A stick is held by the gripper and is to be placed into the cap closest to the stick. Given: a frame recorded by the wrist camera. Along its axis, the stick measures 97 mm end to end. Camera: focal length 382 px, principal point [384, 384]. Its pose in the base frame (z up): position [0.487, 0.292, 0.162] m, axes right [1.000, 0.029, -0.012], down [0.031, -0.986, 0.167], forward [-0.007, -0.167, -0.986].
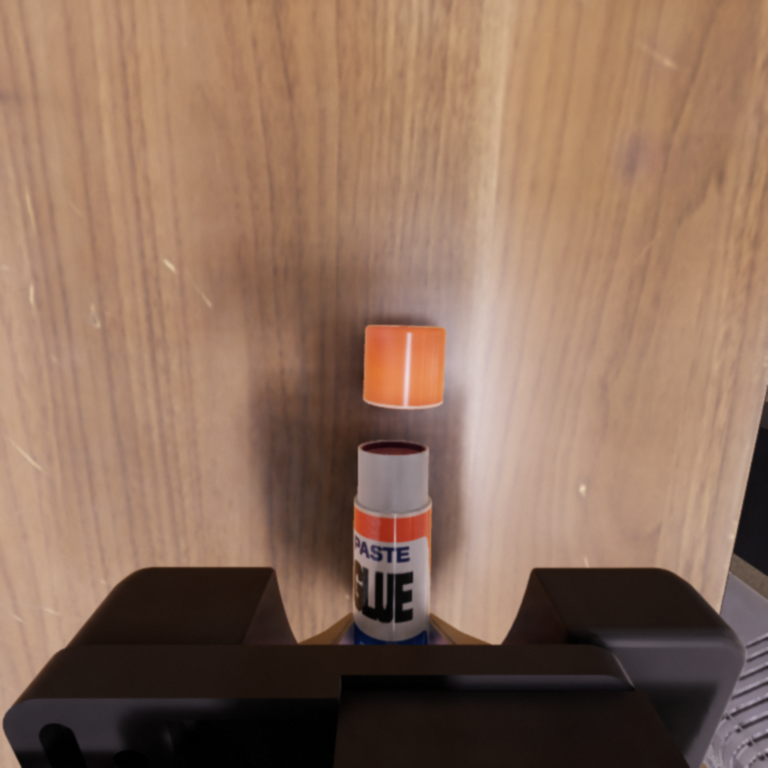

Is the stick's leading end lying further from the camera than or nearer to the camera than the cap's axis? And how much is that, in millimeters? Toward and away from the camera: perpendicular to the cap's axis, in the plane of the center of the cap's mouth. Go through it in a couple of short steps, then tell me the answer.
Leading end at [393, 446], cap at [402, 400]
Gap along the axis ≈ 15.6 mm
Pushed straight in, it lands at [394, 402]
Its miss has a component of 2.4 px nearer to the camera
Scale that way ≈ 0.63 px/mm
Offset = 2.4 / 0.63 = 3.8 mm
So: 3.8 mm nearer
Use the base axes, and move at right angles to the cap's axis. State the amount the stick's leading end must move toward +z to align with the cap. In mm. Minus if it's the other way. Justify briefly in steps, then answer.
Move to the right ≈ 2.7 mm, along [1.00, 0.00, 0.03]
Move further from the camera ≈ 3.9 mm, along [0.03, 0.00, -1.00]
z: 2.7 × 0.03 + 3.9 × -1.0 = -3.8 mm
So: -3.8
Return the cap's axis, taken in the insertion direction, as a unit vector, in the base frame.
[0.00, 1.00, 0.00]
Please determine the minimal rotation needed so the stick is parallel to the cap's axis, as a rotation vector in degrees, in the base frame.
[7, 0, -1]
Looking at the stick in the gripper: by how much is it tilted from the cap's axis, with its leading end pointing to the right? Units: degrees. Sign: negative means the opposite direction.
-1
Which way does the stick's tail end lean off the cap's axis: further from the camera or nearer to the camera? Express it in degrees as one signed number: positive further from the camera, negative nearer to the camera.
-6
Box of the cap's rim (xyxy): [366, 393, 440, 408]
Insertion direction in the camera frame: [0.03, -0.99, -0.17]
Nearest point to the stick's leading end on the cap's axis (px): [401, 443]
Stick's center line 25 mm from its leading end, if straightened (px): [390, 514]
